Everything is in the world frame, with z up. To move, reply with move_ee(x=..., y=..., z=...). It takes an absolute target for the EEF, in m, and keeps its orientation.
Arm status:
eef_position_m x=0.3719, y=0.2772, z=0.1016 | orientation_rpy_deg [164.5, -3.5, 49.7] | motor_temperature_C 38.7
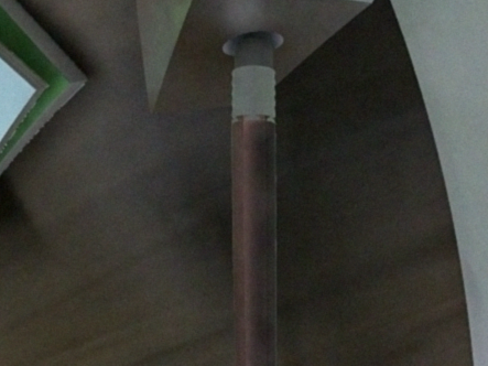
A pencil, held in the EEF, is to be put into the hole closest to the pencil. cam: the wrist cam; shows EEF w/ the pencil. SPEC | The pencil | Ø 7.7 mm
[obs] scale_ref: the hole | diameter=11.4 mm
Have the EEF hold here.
move_ee(x=0.3719, y=0.2772, z=0.1016)
